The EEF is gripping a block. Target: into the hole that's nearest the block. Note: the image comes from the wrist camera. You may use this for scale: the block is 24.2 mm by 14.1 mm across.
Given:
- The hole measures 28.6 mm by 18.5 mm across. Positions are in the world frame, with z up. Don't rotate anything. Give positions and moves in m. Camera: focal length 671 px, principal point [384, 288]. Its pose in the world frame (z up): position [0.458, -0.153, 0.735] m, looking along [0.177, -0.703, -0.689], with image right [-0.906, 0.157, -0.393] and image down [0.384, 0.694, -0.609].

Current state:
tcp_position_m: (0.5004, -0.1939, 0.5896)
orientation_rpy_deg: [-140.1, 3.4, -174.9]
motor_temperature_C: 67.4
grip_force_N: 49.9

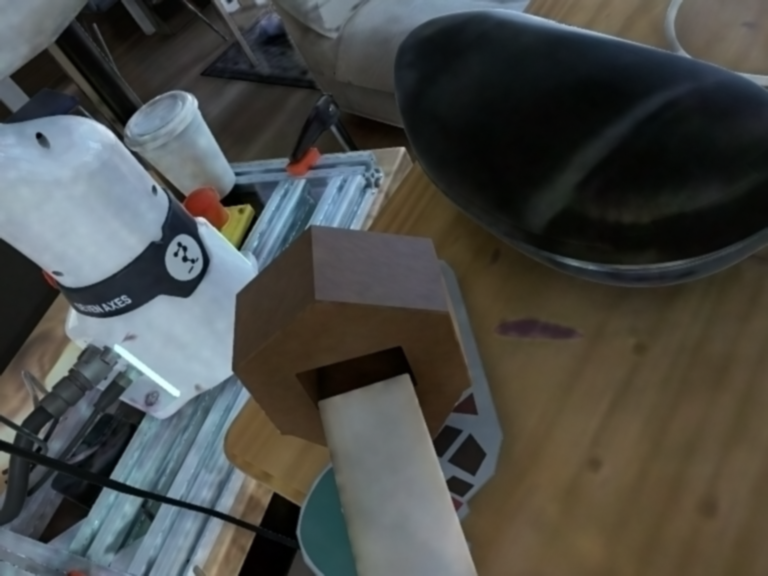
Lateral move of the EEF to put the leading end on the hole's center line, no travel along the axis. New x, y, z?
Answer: (0.5015, -0.1940, 0.5922)
